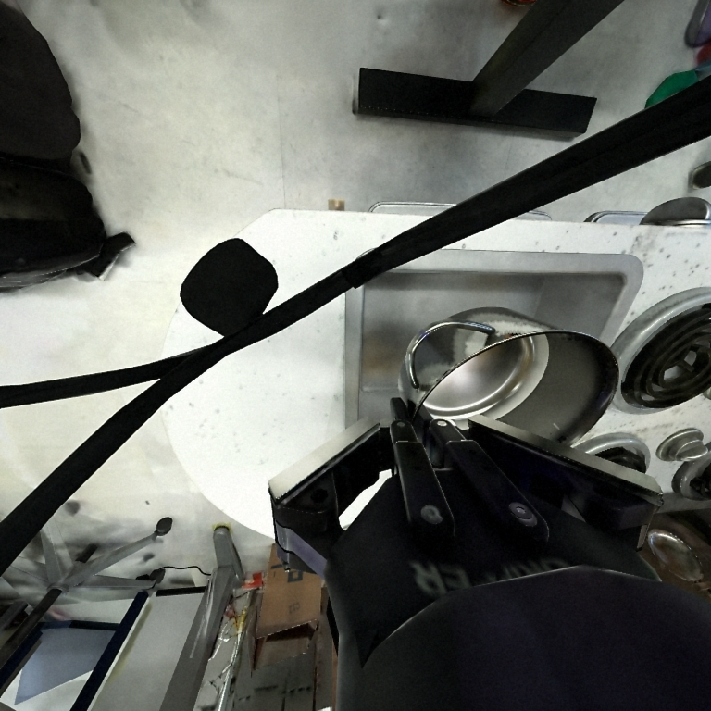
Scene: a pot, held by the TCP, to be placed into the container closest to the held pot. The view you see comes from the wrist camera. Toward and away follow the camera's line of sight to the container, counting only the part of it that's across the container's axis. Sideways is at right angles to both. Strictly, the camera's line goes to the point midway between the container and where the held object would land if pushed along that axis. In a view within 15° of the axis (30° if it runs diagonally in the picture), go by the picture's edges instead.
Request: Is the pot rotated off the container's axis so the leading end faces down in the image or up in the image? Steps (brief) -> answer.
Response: Leading end at (463, 368)
50 mm back along its center line: (498, 409)
If it were straight, that would be at (502, 402)
The difference has a component of 8.3 px down in the image
At about 1.53 px/mm, that's 8.3 / 1.53 = 5.4 mm
Its tail end leans asin(5.4 / 50) = 6° that way, so its leading end points up in the image
So: up

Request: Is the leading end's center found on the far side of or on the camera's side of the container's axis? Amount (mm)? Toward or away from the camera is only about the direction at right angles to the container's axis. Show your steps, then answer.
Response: Leading end at (463, 368), container at (480, 362)
Gap along the axis ≈ 12.2 mm
Pushed straight in, it lands at (456, 362)
Its miss has a component of 16.9 px towards the camera
Scale that way ≈ 0.89 px/mm
Offset = 16.9 / 0.89 = 19.0 mm
So: camera's side, 19.0 mm

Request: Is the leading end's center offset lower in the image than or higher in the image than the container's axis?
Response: lower

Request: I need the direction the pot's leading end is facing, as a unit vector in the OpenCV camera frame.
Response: [-0.07, -0.51, 0.86]

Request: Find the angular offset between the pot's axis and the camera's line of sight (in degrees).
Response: 44°

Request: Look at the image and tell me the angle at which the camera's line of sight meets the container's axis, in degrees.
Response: 42°

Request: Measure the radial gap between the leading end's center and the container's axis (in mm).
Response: 23.4 mm
